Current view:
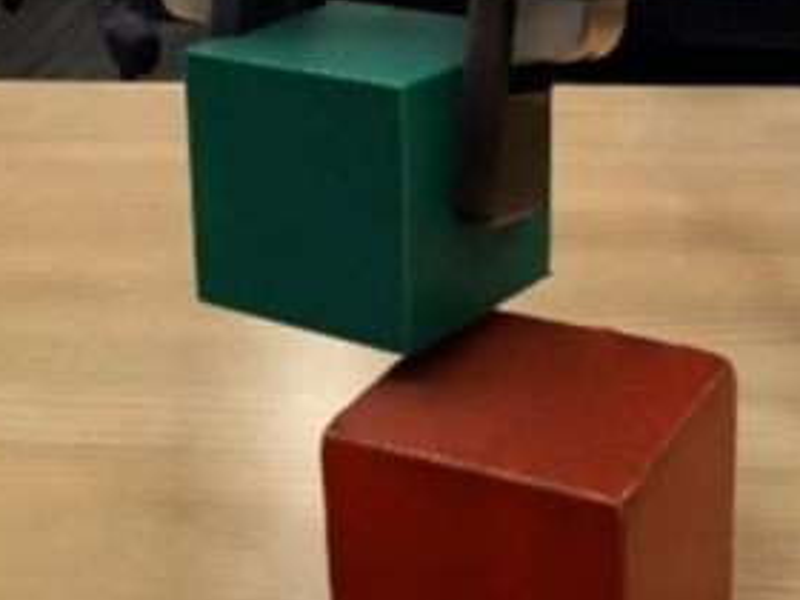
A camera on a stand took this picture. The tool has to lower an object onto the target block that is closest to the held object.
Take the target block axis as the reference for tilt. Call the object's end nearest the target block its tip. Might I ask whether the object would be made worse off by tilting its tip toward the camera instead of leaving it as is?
Yes

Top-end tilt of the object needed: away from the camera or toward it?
The top end needs tilting 4° toward the camera.

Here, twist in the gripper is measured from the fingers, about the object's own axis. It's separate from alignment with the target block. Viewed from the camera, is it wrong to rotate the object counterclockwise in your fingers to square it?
No

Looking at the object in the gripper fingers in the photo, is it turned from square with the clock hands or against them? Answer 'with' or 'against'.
with

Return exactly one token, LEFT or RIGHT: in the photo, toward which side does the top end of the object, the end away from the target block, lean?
RIGHT

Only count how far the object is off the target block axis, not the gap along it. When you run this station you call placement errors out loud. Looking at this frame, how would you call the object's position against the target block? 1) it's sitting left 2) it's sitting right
1

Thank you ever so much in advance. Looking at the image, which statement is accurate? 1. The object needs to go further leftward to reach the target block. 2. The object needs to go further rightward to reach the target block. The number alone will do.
2

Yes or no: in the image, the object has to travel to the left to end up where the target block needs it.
No

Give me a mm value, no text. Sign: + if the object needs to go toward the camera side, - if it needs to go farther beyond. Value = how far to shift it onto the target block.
32.5

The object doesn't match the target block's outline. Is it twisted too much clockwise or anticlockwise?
clockwise

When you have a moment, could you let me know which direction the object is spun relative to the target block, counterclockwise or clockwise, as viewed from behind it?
Clockwise
